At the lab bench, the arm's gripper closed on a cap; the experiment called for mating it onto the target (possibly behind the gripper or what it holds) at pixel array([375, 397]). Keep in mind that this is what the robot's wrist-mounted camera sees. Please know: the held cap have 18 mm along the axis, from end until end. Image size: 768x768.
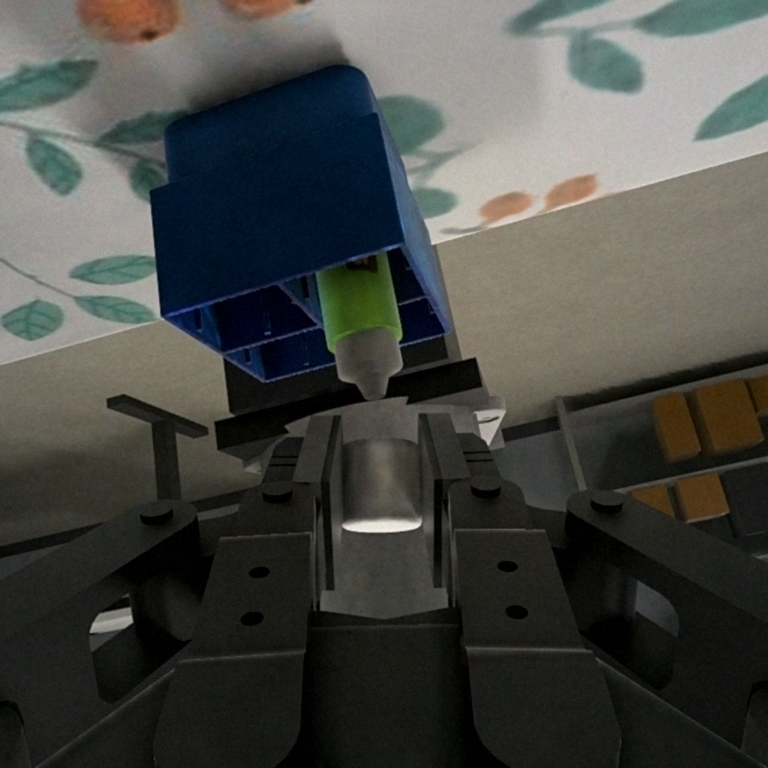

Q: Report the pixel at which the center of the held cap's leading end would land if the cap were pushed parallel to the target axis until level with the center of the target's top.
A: (372,402)
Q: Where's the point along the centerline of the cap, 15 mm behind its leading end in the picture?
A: (381,512)
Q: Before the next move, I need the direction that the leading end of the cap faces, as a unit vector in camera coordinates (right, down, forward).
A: [-0.02, -0.94, 0.33]
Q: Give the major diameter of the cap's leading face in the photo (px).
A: 77 px
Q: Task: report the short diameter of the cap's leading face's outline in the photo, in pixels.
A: 19 px
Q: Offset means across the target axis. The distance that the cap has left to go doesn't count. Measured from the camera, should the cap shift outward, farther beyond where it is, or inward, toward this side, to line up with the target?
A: Inward
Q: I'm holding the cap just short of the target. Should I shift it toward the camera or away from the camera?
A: I should shift it toward the camera.
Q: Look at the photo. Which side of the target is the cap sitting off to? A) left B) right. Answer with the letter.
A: A
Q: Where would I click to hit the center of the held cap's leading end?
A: (380,447)
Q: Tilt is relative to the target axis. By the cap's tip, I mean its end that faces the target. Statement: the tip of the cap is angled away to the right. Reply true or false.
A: true
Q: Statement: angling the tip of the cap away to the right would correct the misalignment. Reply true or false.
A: false
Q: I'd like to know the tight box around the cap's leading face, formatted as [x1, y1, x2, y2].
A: [341, 436, 418, 456]
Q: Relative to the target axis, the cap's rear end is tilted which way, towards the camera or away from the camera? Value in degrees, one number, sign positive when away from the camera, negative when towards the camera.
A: -2
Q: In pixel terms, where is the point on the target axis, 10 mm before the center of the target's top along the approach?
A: (383,439)
